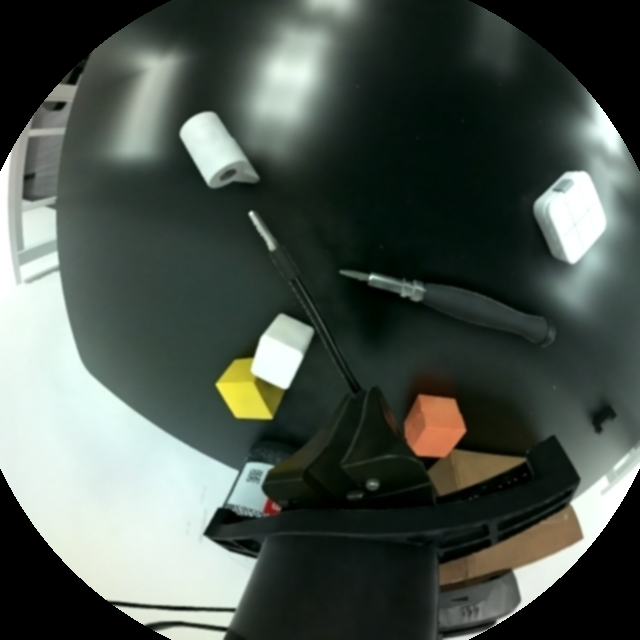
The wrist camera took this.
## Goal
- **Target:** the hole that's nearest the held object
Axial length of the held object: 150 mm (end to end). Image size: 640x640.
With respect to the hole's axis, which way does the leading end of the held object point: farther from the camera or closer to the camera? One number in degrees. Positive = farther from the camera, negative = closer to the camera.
0

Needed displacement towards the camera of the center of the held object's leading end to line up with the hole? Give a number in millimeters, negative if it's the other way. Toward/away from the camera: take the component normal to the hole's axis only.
-1.8

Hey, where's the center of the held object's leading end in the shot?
(251, 212)

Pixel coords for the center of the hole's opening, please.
(228, 174)

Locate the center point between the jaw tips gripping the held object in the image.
(368, 402)

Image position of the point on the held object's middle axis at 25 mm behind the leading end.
(280, 258)

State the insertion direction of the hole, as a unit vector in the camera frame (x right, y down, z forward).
[-0.50, -0.81, -0.30]

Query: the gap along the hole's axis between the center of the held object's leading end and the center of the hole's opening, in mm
22.8

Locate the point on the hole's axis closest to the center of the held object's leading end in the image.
(252, 213)

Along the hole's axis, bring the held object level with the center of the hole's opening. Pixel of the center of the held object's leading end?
(227, 173)
